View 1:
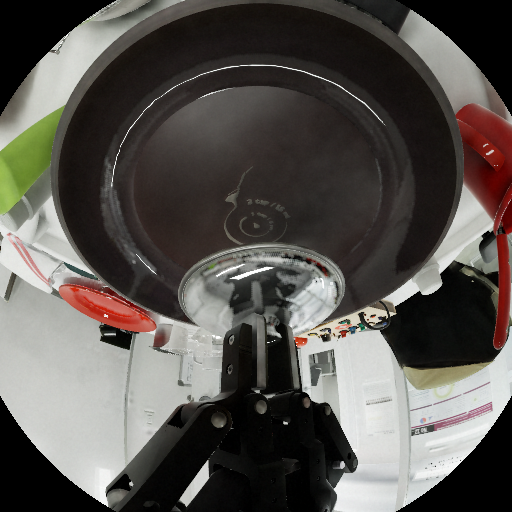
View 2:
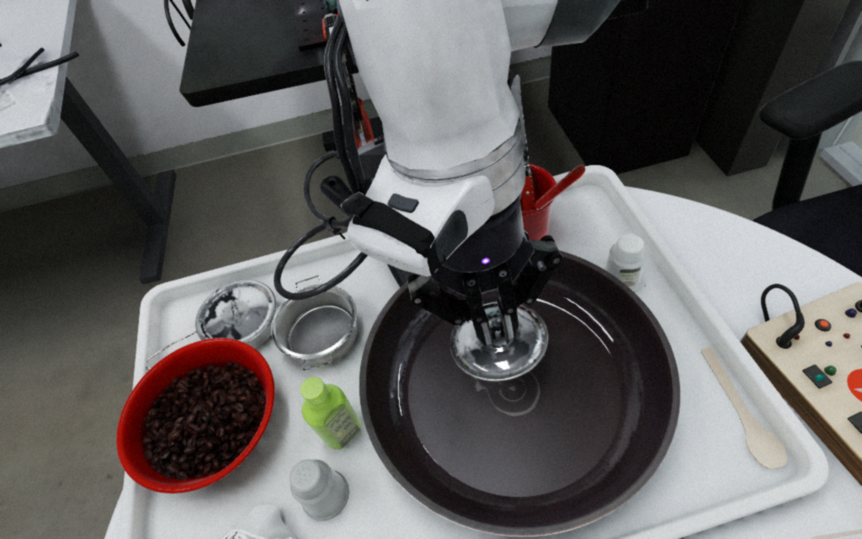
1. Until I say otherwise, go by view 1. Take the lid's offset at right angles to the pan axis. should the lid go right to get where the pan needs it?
no
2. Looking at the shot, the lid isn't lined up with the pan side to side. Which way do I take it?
Left
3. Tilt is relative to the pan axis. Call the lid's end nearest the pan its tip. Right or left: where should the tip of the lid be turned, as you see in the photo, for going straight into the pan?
right
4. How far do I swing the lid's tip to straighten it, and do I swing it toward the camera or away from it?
9°, toward the camera
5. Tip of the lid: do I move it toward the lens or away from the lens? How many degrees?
Toward the lens, 9°
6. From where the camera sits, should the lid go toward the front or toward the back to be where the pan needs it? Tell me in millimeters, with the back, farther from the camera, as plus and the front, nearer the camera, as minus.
+16 mm
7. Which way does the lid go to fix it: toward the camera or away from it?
Away from the camera, 16 mm.
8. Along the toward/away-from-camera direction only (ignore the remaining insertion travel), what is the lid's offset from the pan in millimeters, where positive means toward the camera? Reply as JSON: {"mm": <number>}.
{"mm": 16}
